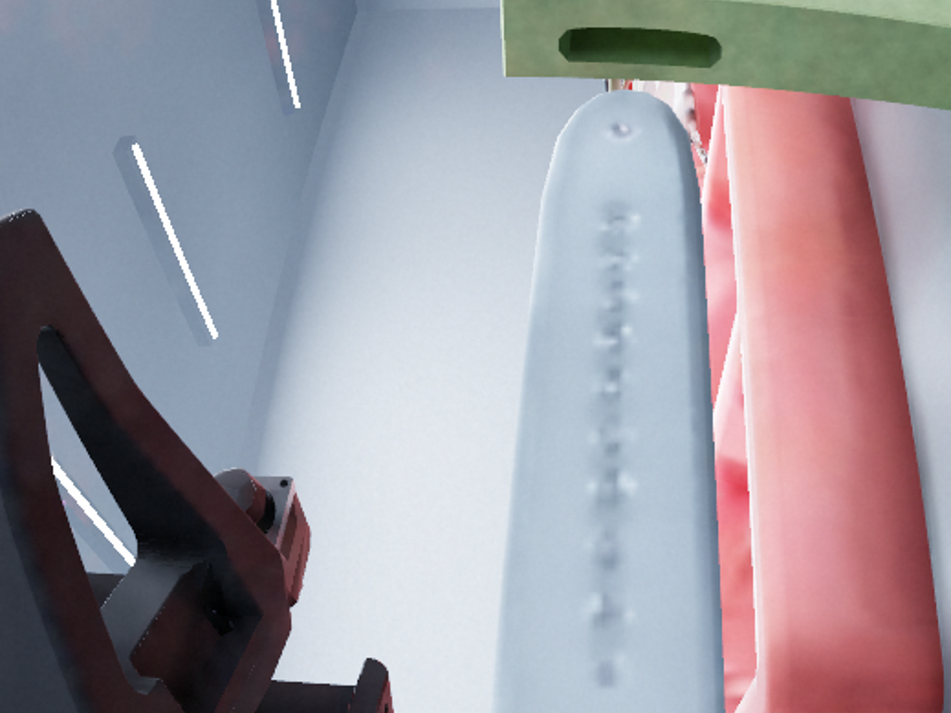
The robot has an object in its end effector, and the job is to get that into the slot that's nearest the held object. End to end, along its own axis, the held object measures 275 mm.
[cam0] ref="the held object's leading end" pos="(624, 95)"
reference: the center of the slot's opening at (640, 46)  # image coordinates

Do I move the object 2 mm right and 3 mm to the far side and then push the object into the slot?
No. That move goes the wrong way. Tilt the object's rear end 4° to the far side, pivoting on its leading end. Move the object 2 mm right and 3 mm to the near side. Then guide it straight in.
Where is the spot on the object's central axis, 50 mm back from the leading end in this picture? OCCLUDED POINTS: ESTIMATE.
(615, 342)
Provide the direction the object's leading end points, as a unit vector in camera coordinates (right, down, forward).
[0.01, -0.86, 0.51]
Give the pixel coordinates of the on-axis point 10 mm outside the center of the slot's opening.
(640, 84)
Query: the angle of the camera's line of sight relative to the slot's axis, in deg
34°
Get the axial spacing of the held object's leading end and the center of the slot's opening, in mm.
8 mm
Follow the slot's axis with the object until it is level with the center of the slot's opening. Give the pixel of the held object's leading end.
(625, 63)
